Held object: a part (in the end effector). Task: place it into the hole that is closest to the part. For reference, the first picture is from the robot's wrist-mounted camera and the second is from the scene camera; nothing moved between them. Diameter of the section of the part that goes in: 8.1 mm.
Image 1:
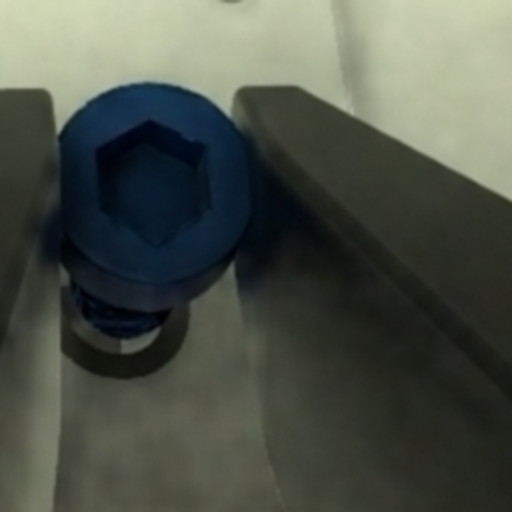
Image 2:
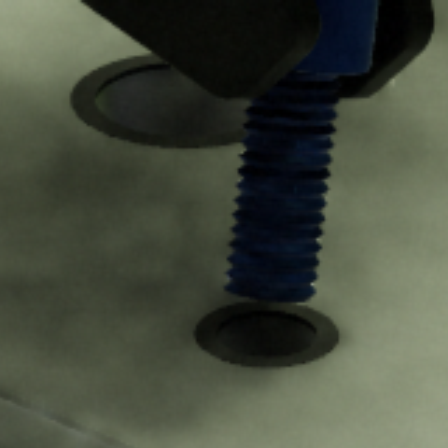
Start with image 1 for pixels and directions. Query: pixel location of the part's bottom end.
(123, 284)
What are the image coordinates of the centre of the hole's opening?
(113, 297)
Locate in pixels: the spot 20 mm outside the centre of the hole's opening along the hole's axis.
(217, 199)
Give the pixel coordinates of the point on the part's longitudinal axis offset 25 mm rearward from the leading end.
(148, 194)
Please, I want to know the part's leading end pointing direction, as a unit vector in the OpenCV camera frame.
[0.01, 0.41, 0.91]
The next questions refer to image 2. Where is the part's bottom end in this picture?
(269, 294)
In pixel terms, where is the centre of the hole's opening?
(266, 333)
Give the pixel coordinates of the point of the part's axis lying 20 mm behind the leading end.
(296, 67)
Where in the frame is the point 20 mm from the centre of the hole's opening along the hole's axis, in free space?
(270, 125)
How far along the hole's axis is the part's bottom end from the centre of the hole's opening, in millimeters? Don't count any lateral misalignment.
4 mm
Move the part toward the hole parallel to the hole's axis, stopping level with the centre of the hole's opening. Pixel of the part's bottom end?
(268, 330)
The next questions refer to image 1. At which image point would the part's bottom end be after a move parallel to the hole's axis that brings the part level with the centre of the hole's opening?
(107, 300)
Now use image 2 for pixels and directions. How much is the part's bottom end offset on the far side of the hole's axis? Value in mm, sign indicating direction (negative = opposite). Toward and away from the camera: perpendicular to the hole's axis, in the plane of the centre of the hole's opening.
1
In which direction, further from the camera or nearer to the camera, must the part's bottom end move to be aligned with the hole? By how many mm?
nearer, 1 mm
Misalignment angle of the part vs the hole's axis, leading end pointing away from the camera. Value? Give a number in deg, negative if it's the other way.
-18
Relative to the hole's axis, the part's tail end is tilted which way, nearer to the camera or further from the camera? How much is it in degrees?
further, 18°
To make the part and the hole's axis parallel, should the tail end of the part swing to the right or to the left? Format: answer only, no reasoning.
left
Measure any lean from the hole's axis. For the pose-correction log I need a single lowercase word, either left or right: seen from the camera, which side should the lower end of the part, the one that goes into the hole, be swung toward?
right
